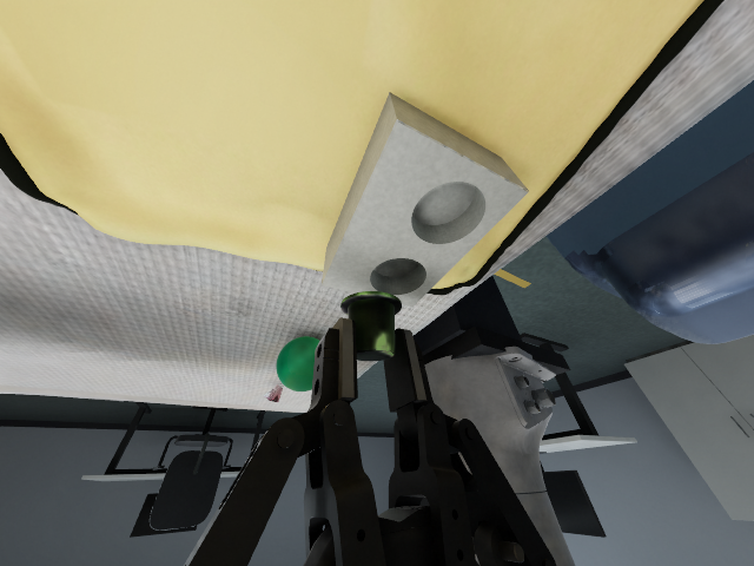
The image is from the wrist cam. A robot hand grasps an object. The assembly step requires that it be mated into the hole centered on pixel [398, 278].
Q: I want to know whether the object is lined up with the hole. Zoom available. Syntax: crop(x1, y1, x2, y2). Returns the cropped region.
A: crop(280, 200, 460, 380)
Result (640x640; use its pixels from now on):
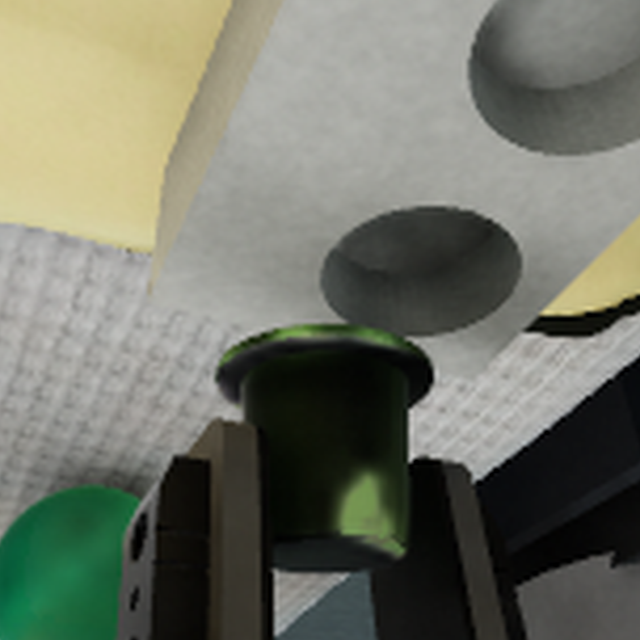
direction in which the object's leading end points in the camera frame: [-0.02, -0.86, 0.51]
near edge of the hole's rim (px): (419, 206)
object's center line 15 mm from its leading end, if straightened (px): (327, 459)
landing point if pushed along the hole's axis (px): (321, 259)
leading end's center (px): (325, 374)
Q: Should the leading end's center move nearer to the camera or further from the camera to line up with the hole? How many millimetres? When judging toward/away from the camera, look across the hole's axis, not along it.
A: further, 7.2 mm
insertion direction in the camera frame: [-0.04, -0.77, 0.63]
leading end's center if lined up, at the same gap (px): (435, 390)
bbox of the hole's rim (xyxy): [320, 206, 521, 337]
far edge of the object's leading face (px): (334, 416)
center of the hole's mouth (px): (420, 277)
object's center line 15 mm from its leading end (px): (325, 465)
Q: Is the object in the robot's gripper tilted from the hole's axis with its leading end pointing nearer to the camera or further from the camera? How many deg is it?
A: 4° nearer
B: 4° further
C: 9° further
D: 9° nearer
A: D
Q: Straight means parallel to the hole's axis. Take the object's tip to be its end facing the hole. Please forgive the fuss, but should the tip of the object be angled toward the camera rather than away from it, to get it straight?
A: No
